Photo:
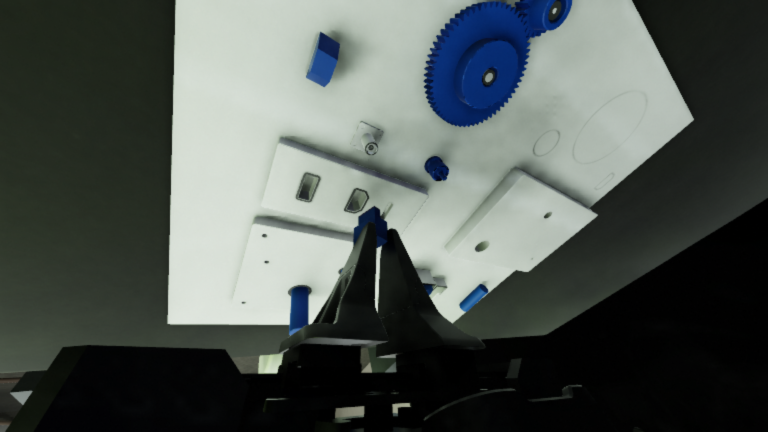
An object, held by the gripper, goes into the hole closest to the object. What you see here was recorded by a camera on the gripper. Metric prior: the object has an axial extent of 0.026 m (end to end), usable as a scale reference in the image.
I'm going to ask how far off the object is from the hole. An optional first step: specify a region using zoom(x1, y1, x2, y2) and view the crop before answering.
zoom(310, 170, 410, 270)
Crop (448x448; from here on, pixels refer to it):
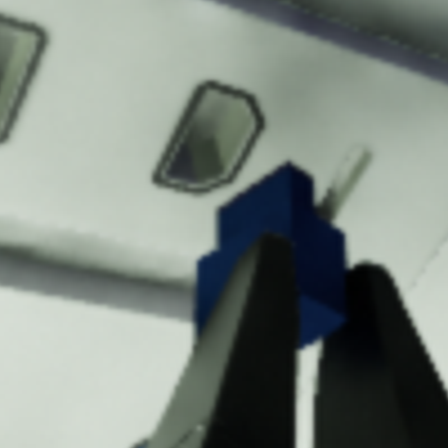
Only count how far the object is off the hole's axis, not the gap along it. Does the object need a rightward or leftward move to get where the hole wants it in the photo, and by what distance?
Leftward, 6.6 mm
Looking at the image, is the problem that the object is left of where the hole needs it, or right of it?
It's right of it.
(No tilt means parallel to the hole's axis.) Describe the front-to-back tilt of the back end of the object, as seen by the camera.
Leaning away from the camera
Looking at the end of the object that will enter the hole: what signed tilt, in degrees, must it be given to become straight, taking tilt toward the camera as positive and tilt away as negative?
-9°
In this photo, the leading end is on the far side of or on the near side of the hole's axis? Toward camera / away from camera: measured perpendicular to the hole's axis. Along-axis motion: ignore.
Far side
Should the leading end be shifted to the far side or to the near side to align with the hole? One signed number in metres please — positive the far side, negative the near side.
-0.0030
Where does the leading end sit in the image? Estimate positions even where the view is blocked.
[269, 196]
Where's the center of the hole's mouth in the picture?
[211, 141]
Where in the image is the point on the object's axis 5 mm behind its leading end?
[269, 220]
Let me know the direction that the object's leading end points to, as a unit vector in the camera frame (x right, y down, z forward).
[-0.05, -0.78, 0.62]
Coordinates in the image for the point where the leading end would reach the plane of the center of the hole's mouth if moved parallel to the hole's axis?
[253, 144]
